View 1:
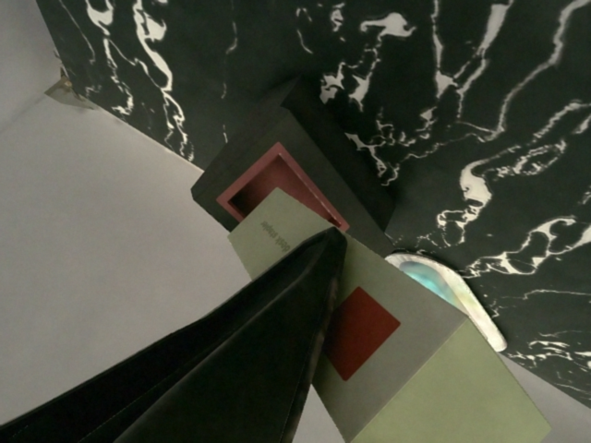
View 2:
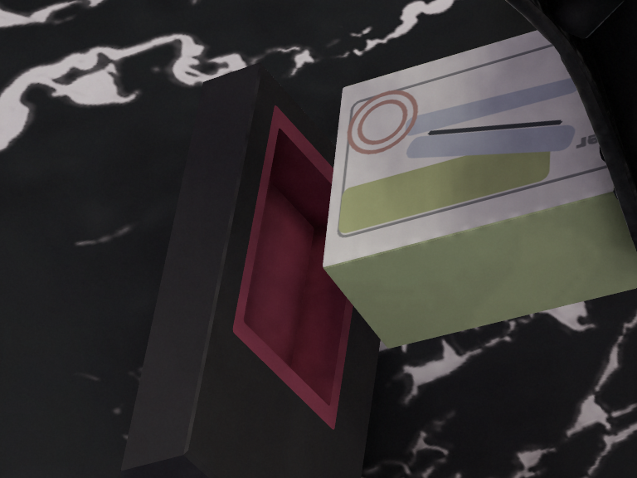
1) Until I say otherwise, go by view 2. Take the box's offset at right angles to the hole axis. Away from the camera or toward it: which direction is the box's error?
Toward the camera.
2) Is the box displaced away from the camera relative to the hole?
No
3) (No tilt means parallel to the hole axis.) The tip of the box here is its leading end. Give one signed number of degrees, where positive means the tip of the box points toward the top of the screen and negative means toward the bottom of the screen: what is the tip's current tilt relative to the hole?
2
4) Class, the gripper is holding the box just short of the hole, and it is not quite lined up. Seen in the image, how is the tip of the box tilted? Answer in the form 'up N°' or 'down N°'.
up 2°
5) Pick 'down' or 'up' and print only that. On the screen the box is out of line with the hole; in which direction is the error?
up
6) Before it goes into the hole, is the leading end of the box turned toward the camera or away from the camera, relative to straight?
toward
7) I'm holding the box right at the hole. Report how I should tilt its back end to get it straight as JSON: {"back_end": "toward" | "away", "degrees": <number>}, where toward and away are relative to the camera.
{"back_end": "toward", "degrees": 5}
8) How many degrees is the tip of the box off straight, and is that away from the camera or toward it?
5°, toward the camera
